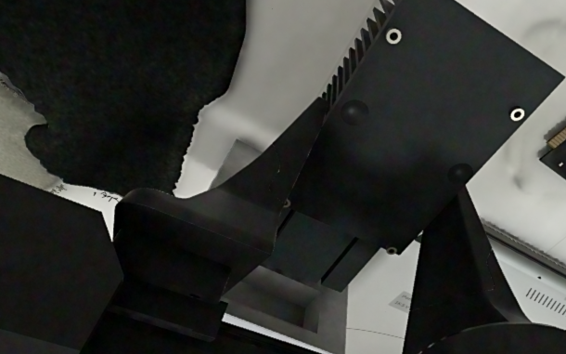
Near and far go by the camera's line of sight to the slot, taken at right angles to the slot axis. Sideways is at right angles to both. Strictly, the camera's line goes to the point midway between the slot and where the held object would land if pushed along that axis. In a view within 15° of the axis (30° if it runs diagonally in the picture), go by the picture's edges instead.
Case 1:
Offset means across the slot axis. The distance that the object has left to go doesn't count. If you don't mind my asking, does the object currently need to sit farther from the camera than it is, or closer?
closer
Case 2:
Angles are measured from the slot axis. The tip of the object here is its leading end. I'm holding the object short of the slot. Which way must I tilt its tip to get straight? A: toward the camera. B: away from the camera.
B
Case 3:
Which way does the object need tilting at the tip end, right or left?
Left
